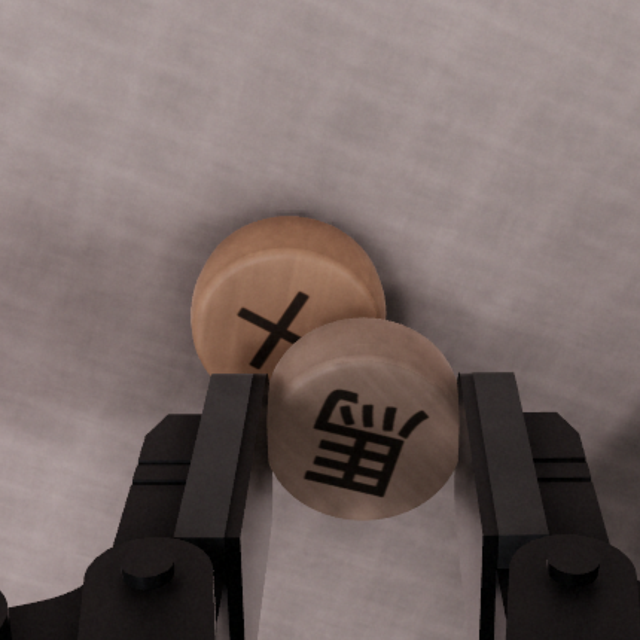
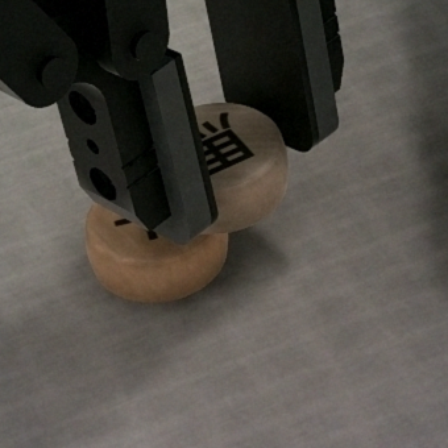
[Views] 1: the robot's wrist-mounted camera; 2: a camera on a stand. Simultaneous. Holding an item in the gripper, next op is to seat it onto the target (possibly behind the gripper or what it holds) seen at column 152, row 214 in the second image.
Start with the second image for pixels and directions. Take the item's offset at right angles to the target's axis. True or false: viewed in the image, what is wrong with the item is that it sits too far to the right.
True
